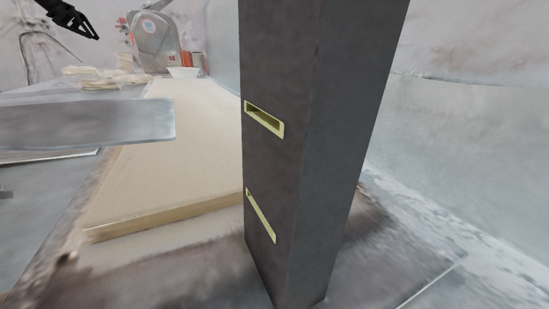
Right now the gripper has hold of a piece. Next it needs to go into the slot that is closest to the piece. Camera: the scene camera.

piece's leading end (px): (175, 114)
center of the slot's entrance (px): (260, 116)
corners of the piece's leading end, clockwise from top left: (173, 96), (173, 99), (179, 139), (178, 136)
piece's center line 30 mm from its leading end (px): (51, 122)
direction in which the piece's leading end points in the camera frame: [0.90, -0.15, 0.41]
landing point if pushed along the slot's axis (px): (259, 109)
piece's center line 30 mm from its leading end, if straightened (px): (49, 123)
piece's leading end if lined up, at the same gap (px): (177, 122)
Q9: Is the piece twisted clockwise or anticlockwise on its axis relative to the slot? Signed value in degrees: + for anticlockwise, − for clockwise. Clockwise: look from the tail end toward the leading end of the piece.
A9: -11
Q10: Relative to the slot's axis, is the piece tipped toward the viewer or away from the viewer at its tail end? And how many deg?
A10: away, 1 degree
